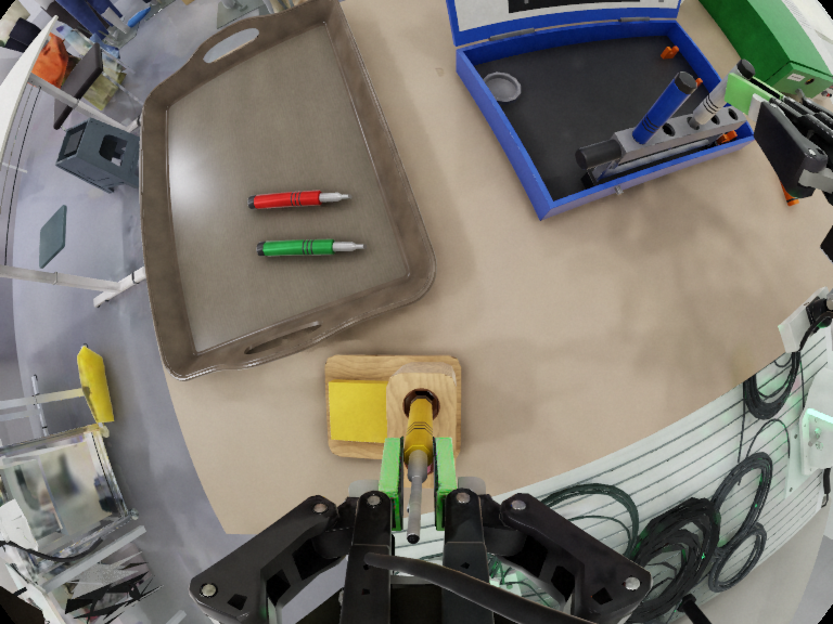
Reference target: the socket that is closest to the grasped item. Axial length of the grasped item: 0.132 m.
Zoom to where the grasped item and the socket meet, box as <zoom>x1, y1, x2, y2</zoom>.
<zoom>370, 360, 480, 470</zoom>
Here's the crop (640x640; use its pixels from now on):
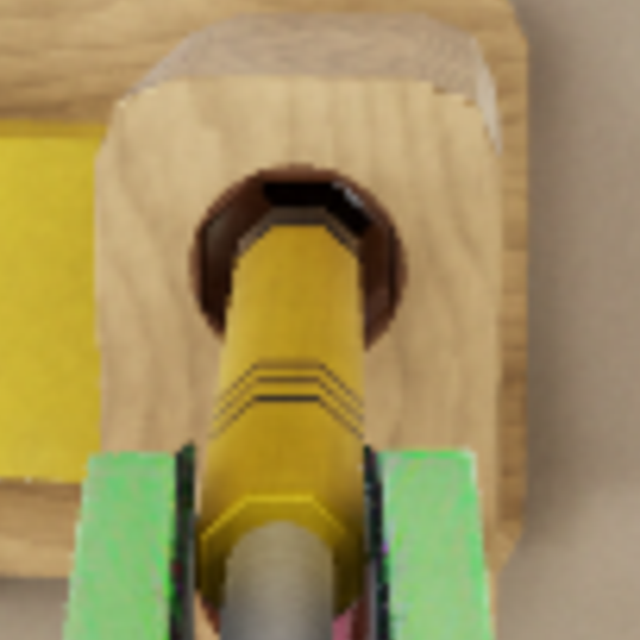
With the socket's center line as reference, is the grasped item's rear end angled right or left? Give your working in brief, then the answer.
Leading end at (299, 261)
50 mm back along its center line: (288, 440)
If it were straight, that would be at (254, 394)
The difference has a component of 33.8 px right
At about 11.52 px/mm, that's 33.8 / 11.52 = 2.9 mm
Its rear end leans asin(2.9 / 50) = 3° that way, so its leading end points left
Answer: Right
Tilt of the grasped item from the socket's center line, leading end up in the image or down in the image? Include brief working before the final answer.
Leading end at (299, 261)
50 mm back along its center line: (288, 440)
If it were straight, that would be at (254, 394)
The difference has a component of 46.1 px down in the image
At about 10.79 px/mm, that's 46.1 / 10.79 = 4.3 mm
Its rear end leans asin(4.3 / 50) = 5° that way, so its leading end points up in the image
Answer: Up
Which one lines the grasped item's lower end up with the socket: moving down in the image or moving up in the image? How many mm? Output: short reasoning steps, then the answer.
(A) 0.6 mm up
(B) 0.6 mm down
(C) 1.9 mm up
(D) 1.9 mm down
Leading end at (299, 261), socket at (297, 270)
Gap along the axis ≈ 3.5 mm
Pushed straight in, it lands at (301, 253)
Its miss has a component of 16.5 px up in the image
Scale that way ≈ 8.58 px/mm
Offset = 16.5 / 8.58 = 1.9 mm
Answer: D
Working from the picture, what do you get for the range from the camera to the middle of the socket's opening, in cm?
23.0 cm
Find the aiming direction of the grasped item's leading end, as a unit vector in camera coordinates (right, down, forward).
[0.03, -0.06, 1.00]
